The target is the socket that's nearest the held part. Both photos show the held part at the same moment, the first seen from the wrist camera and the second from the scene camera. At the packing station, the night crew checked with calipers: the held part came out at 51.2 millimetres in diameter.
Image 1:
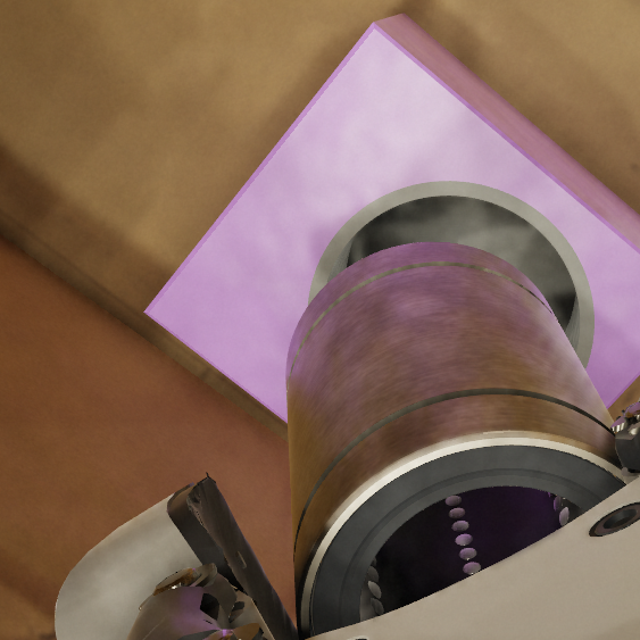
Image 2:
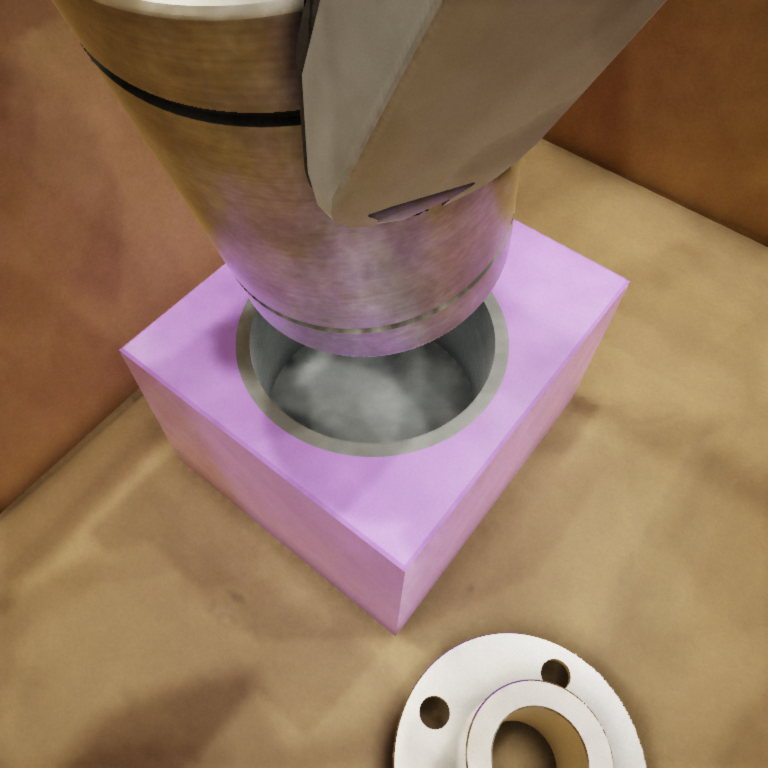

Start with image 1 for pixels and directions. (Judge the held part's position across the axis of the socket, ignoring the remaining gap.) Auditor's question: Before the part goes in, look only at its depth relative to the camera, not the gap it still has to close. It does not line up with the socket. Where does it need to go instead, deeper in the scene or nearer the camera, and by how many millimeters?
Nearer the camera, 1 mm
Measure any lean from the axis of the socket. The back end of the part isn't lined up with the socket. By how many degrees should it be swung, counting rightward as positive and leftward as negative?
-14°
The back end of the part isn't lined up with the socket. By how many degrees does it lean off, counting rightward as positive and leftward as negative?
+14°
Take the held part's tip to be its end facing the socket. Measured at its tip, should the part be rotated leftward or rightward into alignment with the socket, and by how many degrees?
Rightward, 14°
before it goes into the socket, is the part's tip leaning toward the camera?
yes
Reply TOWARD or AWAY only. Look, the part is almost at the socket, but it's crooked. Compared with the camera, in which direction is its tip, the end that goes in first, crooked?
TOWARD
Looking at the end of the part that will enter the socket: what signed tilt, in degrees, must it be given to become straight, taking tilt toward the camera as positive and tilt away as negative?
-4°
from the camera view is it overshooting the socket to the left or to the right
to the left
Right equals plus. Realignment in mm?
2 mm
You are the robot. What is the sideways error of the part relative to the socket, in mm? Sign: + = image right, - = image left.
-2 mm
